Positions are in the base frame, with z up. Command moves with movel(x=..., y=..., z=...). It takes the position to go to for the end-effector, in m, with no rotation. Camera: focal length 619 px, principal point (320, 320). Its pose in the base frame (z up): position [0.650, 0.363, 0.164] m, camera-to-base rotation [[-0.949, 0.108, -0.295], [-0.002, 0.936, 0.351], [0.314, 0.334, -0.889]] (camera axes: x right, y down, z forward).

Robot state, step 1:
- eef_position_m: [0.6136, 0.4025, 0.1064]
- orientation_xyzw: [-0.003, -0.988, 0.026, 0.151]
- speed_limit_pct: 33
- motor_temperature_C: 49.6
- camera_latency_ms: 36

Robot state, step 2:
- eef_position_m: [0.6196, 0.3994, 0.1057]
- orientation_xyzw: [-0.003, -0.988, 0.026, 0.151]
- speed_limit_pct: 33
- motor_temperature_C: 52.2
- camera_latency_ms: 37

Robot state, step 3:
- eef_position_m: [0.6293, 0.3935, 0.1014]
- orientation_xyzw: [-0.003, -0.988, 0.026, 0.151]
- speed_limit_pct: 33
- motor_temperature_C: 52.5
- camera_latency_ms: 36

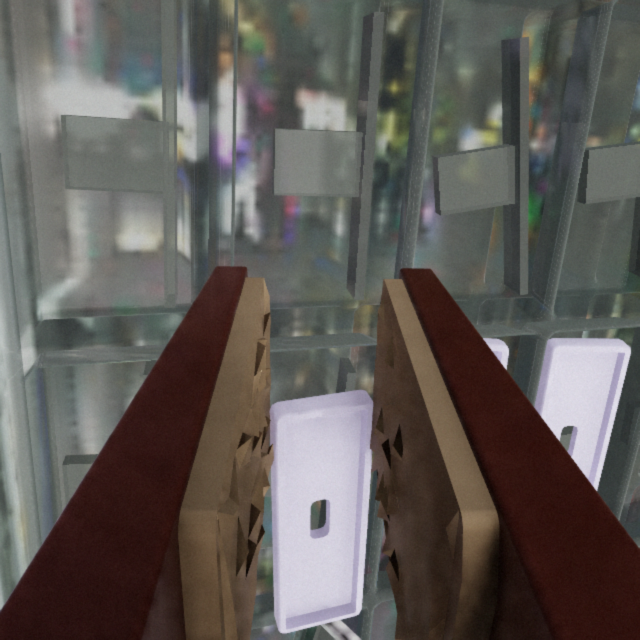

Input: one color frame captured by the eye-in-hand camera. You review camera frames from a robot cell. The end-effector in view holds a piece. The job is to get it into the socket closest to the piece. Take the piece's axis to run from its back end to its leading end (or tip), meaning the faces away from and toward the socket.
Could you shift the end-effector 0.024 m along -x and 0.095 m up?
movel(x=0.6053, y=0.3935, z=0.1964)
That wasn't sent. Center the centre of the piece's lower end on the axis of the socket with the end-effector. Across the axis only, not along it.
movel(x=0.6292, y=0.3933, z=0.1014)
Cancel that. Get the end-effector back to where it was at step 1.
movel(x=0.6136, y=0.4025, z=0.1064)
